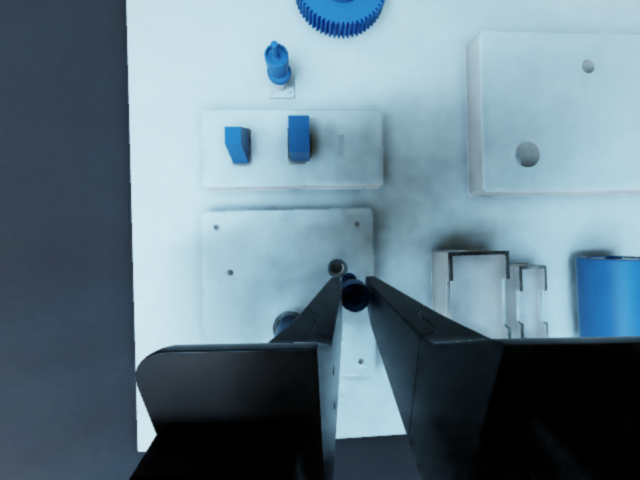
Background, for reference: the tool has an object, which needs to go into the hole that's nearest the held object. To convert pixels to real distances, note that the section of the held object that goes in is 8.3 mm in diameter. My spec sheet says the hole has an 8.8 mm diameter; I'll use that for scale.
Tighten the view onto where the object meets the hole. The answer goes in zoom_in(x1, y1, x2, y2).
zoom_in(310, 220, 410, 320)
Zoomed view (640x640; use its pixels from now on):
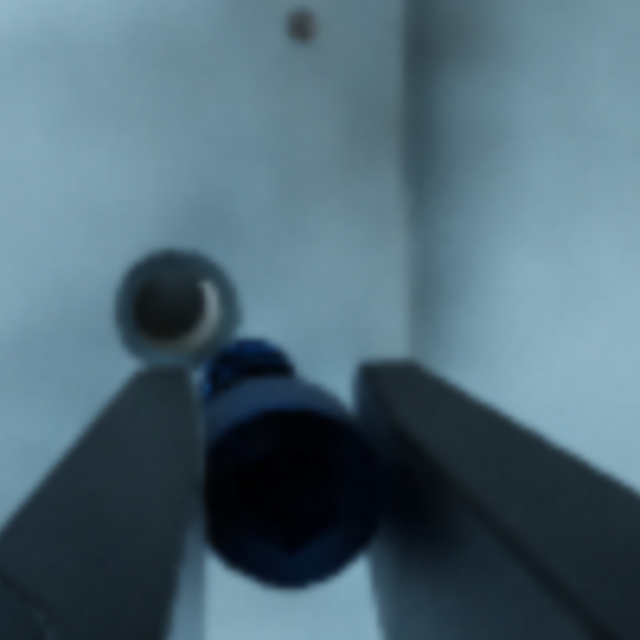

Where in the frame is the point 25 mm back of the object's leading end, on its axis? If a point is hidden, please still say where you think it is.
[283, 483]

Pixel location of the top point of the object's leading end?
[249, 336]

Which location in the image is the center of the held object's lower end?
[248, 383]

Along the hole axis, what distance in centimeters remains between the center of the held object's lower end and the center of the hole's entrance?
Unclear from nearly end-on: roughly 1.80 to 3.40 cm. A look from the side would settle it.

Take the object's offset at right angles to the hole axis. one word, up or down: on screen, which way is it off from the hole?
down

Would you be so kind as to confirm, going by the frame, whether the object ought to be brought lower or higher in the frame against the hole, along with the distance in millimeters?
Higher, 3.4 mm

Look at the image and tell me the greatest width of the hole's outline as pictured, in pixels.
87 px

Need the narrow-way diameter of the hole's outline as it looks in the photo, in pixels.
85 px

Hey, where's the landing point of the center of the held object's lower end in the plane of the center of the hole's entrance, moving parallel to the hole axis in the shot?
[210, 345]

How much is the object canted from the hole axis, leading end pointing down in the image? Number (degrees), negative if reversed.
-6.0

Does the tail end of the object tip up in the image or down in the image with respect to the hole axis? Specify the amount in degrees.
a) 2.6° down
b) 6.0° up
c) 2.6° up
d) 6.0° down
d

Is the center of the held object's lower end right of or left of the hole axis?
right

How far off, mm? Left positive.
-3.4 mm

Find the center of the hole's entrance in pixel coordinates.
[177, 312]

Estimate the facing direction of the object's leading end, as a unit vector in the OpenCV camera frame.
[0.03, -0.10, 0.99]

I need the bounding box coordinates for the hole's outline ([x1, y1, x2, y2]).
[134, 268, 219, 355]
